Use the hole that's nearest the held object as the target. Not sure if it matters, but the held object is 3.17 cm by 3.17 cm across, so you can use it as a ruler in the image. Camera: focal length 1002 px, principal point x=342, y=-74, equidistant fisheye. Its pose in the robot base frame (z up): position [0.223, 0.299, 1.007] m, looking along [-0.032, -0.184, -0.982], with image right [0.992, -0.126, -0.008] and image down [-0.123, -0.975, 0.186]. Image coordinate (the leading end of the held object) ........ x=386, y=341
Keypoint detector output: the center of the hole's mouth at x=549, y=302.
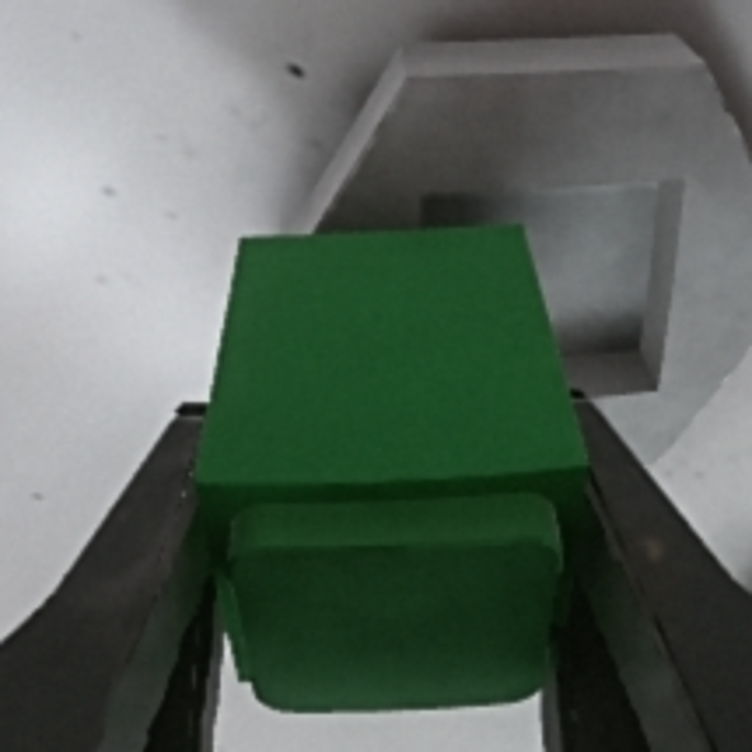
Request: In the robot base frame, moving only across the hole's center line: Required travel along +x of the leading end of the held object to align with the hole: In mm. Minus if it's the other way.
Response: 20.9
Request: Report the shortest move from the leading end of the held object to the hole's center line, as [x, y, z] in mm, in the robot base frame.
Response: [20.9, -3.5, 0.0]
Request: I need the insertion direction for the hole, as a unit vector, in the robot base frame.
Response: [0.00, 0.00, -1.00]
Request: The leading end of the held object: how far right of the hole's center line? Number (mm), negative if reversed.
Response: -20.6
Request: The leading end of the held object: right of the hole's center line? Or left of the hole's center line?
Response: Left
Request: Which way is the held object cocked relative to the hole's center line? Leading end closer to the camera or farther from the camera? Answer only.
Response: Closer
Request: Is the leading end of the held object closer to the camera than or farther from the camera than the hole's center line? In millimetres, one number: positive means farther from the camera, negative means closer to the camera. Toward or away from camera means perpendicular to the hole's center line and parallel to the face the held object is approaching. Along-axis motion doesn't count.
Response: -5.2
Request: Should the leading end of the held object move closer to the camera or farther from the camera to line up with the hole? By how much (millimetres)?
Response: Farther, 5.2 mm
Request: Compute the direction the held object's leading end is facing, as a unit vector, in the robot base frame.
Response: [0.01, 0.07, -1.00]
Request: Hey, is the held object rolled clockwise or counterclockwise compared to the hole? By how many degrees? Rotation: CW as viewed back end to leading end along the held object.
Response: Counterclockwise, 1°
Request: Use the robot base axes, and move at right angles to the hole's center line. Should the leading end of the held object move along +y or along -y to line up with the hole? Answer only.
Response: -y
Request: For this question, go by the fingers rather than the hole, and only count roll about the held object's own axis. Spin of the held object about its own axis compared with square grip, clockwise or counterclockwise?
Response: Counterclockwise
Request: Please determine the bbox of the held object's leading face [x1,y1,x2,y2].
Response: [239, 222, 523, 438]
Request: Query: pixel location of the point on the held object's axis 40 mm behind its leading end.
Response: x=396, y=611
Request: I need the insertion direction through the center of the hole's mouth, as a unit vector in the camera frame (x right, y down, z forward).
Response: [0.01, -0.19, 0.98]
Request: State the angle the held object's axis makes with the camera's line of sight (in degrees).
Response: 39°
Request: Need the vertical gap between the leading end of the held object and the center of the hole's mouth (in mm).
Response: 9.1 mm
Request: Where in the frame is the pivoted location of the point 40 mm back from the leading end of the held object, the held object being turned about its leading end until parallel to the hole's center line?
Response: x=398, y=592
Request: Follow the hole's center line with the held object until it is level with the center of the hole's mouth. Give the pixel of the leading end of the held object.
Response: x=383, y=301
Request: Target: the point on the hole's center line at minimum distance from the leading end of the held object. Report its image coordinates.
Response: x=562, y=341
